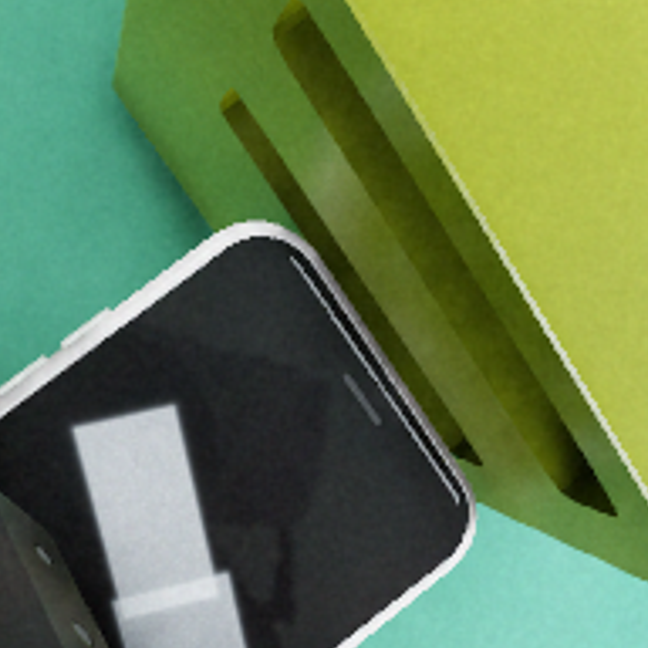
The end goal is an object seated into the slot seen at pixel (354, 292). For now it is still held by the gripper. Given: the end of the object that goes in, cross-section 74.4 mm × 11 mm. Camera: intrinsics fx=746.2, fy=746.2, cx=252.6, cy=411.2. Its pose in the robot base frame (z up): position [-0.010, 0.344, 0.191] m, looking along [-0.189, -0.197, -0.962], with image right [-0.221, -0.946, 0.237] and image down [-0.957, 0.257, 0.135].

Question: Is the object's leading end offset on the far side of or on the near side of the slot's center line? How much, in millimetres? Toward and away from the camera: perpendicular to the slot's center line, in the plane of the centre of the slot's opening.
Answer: far side, 6 mm

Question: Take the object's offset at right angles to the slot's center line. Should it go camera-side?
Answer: Yes.

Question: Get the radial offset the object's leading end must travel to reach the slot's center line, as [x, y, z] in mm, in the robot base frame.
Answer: [14.0, 6.0, 1.7]

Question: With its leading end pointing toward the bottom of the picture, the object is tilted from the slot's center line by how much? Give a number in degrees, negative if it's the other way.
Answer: 1

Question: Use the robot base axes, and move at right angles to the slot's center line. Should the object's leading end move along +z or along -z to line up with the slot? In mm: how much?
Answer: +z, 2 mm

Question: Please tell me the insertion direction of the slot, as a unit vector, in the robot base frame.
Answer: [0.40, -0.92, 0.00]

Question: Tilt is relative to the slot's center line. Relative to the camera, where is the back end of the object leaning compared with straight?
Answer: Away from the camera

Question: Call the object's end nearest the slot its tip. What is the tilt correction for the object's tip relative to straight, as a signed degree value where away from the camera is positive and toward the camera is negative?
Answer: +3°
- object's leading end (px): [388, 368]
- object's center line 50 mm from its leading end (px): [166, 538]
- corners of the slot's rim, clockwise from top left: [232, 83], [488, 469], [450, 455], [215, 107]
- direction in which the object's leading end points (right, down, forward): [0.79, -0.60, 0.06]
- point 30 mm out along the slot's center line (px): [218, 398]
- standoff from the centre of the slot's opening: 2 mm
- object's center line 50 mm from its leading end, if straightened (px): [168, 544]
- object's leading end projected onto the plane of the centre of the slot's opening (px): [397, 361]
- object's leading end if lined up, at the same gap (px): [346, 299]
